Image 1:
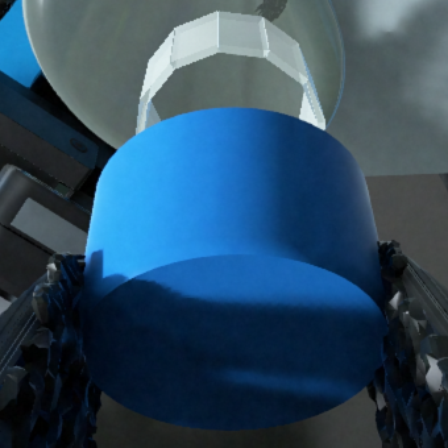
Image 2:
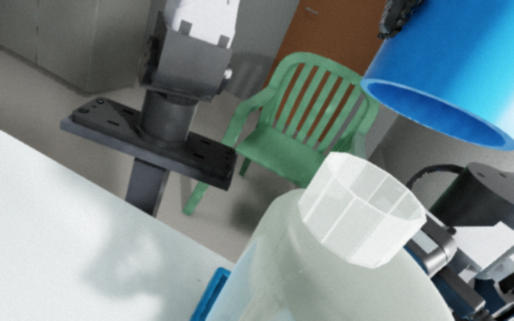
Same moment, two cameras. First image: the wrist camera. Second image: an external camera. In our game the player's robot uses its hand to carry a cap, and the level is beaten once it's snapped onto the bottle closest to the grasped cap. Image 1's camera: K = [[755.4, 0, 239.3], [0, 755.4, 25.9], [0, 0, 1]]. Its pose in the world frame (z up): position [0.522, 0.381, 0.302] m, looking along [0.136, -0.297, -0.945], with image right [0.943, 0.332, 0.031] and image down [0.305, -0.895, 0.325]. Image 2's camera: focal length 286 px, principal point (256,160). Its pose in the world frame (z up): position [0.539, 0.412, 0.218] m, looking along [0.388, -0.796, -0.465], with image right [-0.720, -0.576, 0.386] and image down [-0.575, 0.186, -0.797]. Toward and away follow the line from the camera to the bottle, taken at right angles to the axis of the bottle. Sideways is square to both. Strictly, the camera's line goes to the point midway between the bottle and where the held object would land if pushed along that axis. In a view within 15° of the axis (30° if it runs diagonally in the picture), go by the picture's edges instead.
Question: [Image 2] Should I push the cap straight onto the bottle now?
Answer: No. Tilt the cap's rear end 4.5° right and 16.0° toward the camera, pivoting on its leading end. Then slide it straight on.
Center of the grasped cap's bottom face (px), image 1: (232,209)
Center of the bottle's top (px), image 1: (230,134)
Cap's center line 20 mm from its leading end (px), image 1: (235,341)
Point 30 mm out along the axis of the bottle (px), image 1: (234,238)
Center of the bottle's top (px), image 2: (374,183)
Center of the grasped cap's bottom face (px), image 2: (428,114)
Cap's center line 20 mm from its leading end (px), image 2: (476,40)
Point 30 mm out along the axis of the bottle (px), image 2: (444,91)
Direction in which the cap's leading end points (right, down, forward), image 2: [-0.46, 0.87, 0.19]
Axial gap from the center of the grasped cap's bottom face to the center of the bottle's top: 24 mm
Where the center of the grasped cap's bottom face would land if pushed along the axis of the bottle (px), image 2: (375,184)
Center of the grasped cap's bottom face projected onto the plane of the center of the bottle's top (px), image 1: (229,132)
